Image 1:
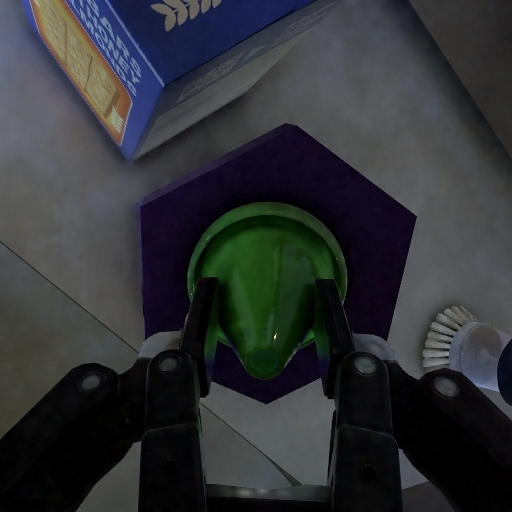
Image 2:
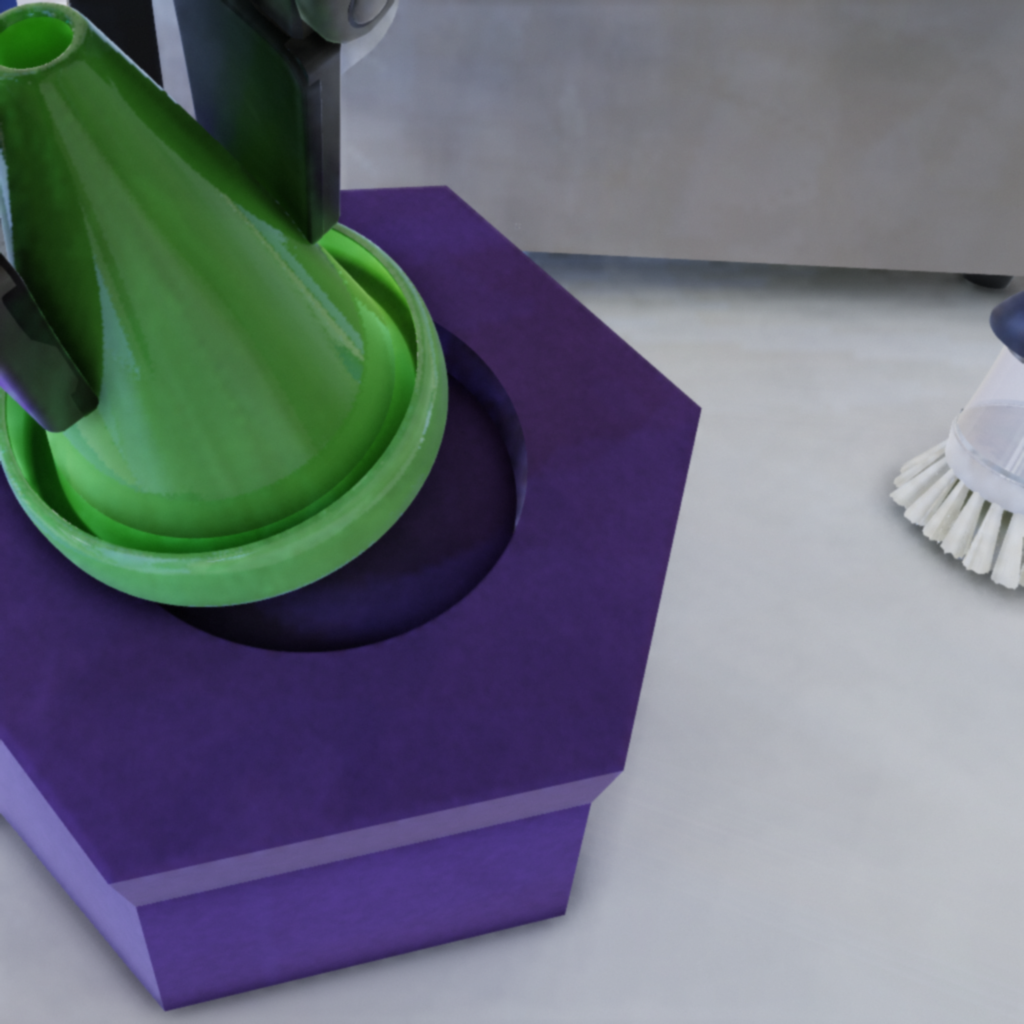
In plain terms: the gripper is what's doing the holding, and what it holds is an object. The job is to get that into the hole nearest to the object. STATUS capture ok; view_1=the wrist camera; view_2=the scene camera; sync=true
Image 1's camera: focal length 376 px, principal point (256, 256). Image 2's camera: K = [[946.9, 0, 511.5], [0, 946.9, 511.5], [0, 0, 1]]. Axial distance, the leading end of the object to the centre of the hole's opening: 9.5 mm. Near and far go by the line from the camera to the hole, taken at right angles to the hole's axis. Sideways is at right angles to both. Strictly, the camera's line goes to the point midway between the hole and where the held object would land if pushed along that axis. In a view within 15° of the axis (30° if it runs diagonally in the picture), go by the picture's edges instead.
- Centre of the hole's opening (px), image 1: (279, 286)
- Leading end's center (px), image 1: (267, 277)
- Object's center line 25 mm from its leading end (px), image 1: (266, 300)
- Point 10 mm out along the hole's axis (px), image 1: (284, 295)
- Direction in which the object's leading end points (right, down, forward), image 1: [0.04, -0.30, 0.95]
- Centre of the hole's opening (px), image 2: (317, 450)
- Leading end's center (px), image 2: (239, 410)
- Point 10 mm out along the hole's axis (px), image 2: (316, 417)
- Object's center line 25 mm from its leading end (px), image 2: (189, 317)
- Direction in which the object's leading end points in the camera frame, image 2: [0.02, 0.43, 0.90]
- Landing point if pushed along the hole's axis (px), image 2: (243, 442)
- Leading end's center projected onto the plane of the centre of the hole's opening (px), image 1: (263, 269)

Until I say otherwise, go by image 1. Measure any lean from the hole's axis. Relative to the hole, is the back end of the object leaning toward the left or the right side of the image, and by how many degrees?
Toward the left side, 8.2 degrees

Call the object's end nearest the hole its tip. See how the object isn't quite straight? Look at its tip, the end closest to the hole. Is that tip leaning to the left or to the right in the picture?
Right

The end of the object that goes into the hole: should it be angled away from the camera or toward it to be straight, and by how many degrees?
Toward the camera, 8.7°

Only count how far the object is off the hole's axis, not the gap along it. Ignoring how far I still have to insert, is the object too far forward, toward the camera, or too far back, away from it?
It's too far forward.
